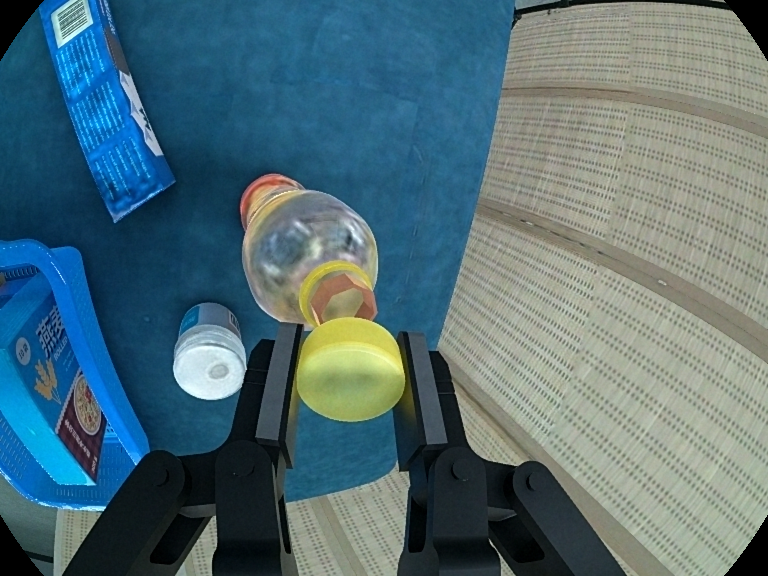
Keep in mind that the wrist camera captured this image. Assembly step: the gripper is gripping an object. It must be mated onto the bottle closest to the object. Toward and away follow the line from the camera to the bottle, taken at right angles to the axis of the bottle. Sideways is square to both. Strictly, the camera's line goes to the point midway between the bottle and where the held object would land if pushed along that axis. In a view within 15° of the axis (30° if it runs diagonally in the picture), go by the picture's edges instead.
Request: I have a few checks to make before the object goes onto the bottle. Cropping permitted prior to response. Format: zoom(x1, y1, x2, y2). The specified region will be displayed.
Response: zoom(200, 160, 430, 390)
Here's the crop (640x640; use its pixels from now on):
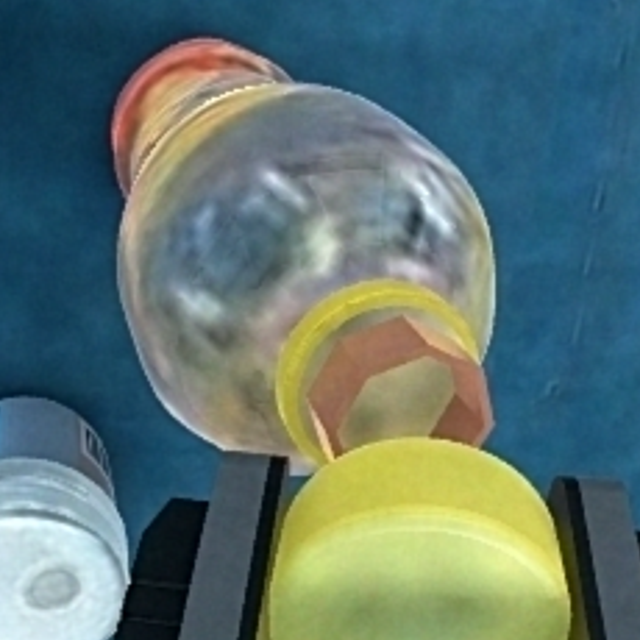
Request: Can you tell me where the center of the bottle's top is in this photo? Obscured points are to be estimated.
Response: (413, 428)
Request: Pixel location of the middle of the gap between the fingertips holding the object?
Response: (416, 564)
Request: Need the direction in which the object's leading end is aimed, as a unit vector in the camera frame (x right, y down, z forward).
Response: [-0.09, -0.44, 0.89]
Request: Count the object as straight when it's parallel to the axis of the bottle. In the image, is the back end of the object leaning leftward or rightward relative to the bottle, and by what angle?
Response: Leftward, 19°
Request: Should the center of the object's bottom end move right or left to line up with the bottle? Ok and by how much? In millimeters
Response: 7.5 mm right
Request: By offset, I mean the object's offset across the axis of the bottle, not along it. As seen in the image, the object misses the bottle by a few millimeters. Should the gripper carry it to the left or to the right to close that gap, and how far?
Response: To the right, 7.5 mm
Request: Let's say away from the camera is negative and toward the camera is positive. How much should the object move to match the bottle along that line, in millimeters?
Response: -4.1 mm
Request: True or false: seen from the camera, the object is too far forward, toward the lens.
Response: True
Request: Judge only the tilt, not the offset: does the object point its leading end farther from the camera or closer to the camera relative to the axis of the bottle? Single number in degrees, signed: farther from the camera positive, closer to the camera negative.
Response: 11
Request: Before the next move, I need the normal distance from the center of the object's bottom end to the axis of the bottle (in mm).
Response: 8.6
